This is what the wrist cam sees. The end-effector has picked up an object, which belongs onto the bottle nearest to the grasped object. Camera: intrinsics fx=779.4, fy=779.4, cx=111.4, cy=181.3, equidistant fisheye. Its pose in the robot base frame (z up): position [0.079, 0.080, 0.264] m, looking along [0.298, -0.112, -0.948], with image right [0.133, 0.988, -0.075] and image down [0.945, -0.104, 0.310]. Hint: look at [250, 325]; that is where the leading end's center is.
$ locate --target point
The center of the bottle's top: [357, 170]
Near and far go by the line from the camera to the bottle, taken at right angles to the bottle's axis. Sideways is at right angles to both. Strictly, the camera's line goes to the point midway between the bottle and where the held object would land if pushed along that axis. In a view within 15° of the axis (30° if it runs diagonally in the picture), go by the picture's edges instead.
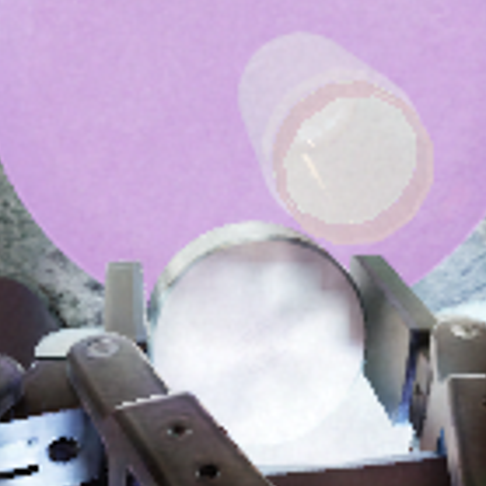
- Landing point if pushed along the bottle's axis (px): [240, 271]

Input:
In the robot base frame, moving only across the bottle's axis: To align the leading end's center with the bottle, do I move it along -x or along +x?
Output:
-x

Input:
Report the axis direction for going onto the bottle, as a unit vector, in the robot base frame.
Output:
[0.00, 0.00, -1.00]

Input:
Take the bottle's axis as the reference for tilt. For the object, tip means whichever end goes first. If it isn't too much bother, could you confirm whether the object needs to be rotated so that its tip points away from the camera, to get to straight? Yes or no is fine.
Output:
No

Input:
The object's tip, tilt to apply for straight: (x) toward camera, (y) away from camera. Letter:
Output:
x
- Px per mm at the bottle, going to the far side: 4.0
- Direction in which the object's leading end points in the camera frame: [0.01, -0.13, 0.99]
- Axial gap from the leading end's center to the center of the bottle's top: 27 mm

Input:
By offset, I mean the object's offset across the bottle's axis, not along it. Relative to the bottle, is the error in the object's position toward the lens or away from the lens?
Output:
Away from the lens

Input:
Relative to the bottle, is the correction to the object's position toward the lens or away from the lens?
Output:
Toward the lens

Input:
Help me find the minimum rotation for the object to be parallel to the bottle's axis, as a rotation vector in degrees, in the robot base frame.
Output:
[5, 10, 0]

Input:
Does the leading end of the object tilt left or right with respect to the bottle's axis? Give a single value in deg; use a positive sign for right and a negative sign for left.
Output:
-8.1

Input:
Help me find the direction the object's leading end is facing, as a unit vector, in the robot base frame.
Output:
[0.18, -0.09, -0.98]
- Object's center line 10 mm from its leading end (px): [258, 340]
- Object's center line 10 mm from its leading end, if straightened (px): [254, 349]
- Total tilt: 11.5°
